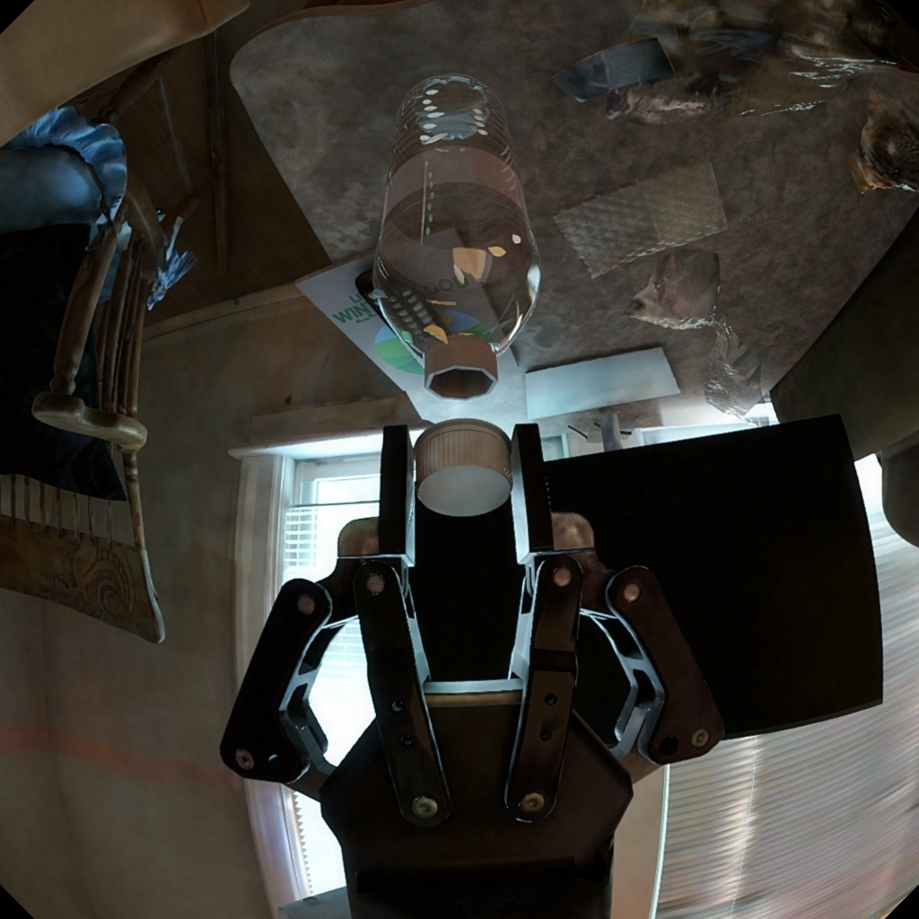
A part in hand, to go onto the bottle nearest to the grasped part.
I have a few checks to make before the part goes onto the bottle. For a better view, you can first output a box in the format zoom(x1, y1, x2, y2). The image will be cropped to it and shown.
zoom(400, 340, 610, 550)
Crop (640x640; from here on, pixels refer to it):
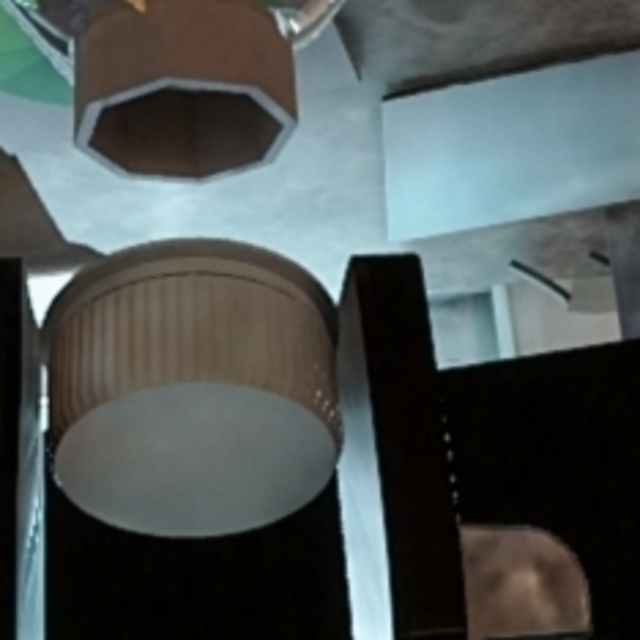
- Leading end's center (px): (189, 337)
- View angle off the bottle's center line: 61°
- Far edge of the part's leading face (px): (193, 423)
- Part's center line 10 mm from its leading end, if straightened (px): (193, 432)
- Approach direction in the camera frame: [-0.03, -0.95, 0.32]

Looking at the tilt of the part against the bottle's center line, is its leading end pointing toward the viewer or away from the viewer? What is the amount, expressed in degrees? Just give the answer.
19° away

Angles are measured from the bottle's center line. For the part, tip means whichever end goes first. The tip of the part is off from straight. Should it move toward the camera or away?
toward
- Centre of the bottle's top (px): (184, 135)
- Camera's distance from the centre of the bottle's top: 14.2 cm

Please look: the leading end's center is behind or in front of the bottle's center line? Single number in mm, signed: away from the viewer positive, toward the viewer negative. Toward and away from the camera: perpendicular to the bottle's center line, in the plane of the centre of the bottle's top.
0.6
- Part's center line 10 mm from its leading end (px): (193, 418)
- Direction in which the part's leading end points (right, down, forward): [-0.03, -0.79, 0.61]
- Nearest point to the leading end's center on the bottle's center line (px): (191, 335)
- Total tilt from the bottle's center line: 19°
